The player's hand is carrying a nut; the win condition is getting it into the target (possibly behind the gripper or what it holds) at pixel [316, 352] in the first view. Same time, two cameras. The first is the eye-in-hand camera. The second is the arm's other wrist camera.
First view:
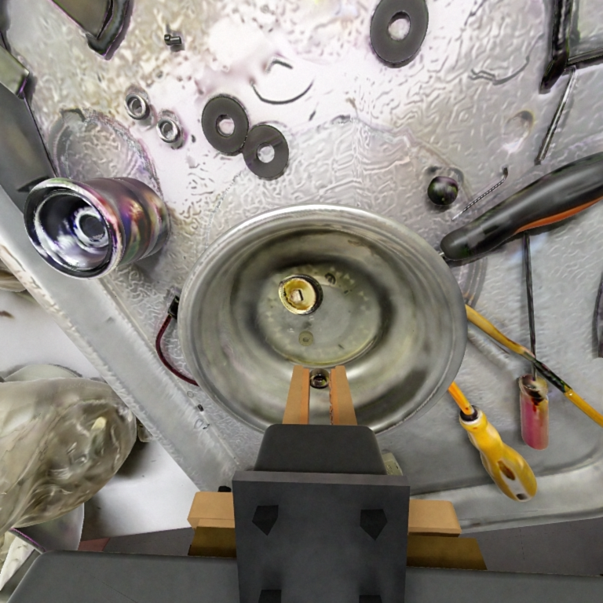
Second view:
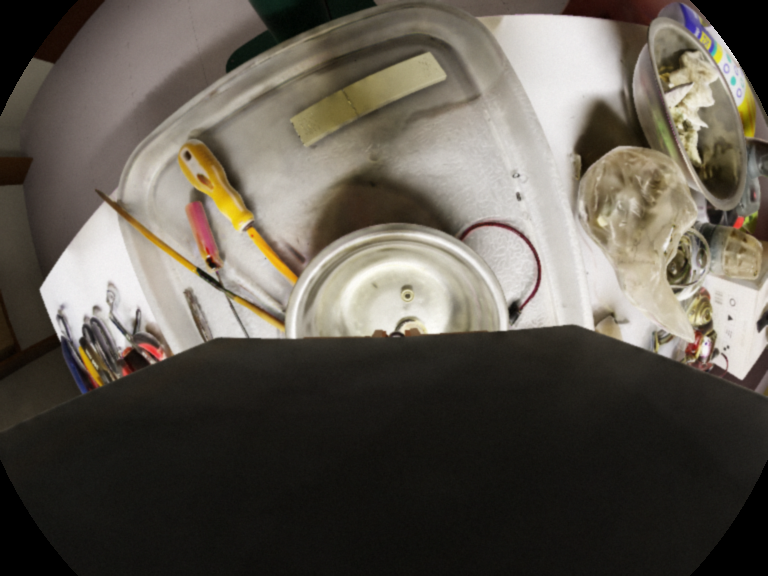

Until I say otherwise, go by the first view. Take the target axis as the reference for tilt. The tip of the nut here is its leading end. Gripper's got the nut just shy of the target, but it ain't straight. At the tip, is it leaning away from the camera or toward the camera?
Toward

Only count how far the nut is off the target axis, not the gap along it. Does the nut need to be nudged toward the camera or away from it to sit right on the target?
Toward it

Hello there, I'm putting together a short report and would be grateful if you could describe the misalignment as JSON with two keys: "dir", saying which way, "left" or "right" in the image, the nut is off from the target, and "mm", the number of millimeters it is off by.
{"dir": "right", "mm": 2}

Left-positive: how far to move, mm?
2 mm

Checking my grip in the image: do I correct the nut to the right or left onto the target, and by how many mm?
Left, 2 mm
